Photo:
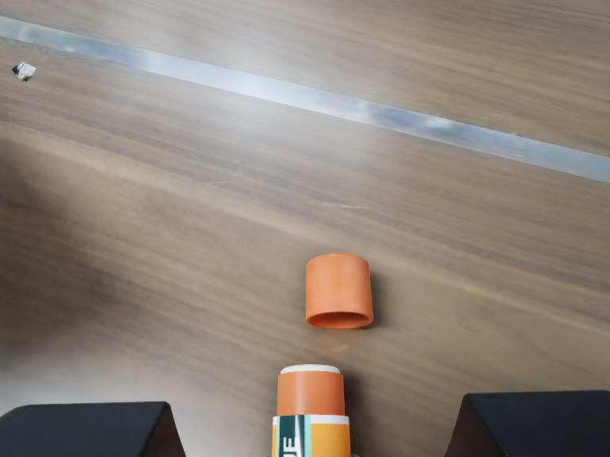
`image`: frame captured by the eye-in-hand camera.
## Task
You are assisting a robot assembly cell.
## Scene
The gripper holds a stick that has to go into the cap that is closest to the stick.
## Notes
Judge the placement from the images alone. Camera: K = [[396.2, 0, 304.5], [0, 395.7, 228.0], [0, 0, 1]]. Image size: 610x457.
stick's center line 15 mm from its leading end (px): (310, 412)
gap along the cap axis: 19 mm

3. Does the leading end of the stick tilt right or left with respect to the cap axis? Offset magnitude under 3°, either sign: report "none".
none
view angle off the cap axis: 75°
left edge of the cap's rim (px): (308, 321)
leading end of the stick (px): (310, 369)
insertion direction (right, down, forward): [0.01, -0.88, 0.48]

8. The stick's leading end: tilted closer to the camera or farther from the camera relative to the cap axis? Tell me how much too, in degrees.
1° farther
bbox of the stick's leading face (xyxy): [280, 363, 340, 374]
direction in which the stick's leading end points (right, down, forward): [0.00, -0.87, 0.49]
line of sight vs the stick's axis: 80°
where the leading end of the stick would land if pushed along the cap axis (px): (310, 321)
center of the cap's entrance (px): (339, 321)
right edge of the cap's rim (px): (370, 320)
